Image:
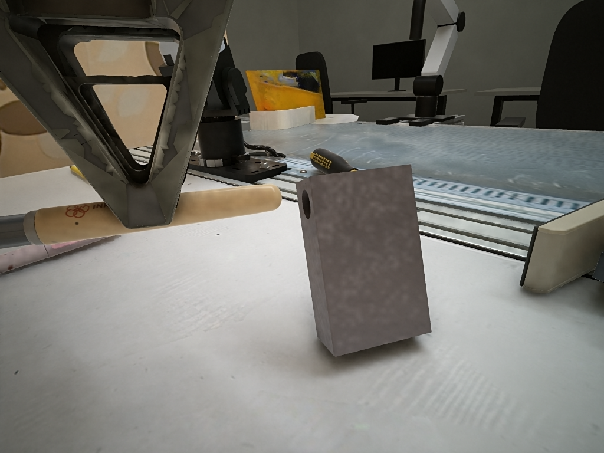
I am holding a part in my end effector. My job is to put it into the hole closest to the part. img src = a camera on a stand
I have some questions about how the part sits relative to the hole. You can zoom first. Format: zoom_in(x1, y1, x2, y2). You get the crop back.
zoom_in(190, 160, 360, 330)
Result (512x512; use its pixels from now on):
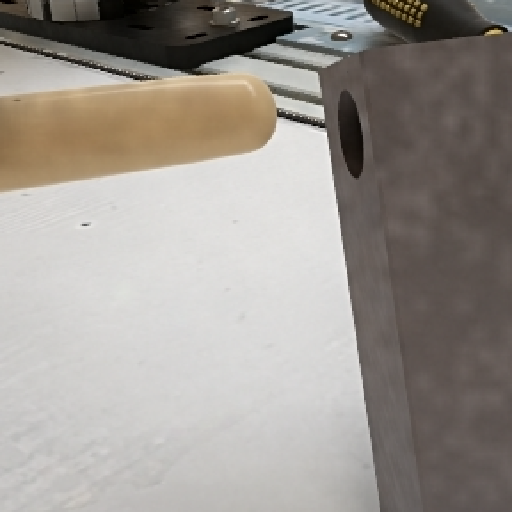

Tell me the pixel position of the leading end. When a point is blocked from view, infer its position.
(274, 109)

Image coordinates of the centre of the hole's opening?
(350, 134)

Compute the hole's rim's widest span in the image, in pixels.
90

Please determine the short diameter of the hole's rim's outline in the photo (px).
23

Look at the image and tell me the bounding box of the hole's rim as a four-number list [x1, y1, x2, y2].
[337, 89, 363, 178]

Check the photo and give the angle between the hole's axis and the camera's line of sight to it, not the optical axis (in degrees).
75

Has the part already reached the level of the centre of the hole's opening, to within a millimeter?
no

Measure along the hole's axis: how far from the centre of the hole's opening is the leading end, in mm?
12 mm

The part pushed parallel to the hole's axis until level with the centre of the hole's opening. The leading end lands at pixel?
(359, 97)

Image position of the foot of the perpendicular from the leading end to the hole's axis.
(269, 145)

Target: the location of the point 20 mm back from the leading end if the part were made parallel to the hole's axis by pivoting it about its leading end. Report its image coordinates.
(117, 129)

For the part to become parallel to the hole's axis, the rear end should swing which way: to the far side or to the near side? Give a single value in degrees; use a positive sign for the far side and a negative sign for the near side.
1

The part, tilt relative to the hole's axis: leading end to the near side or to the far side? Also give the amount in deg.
1° to the far side

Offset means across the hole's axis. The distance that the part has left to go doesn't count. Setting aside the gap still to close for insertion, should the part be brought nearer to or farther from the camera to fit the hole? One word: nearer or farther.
farther

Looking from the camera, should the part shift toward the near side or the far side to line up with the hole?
Far side

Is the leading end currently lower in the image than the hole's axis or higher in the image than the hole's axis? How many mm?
5 mm higher

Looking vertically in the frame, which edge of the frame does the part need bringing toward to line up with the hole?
The bottom edge
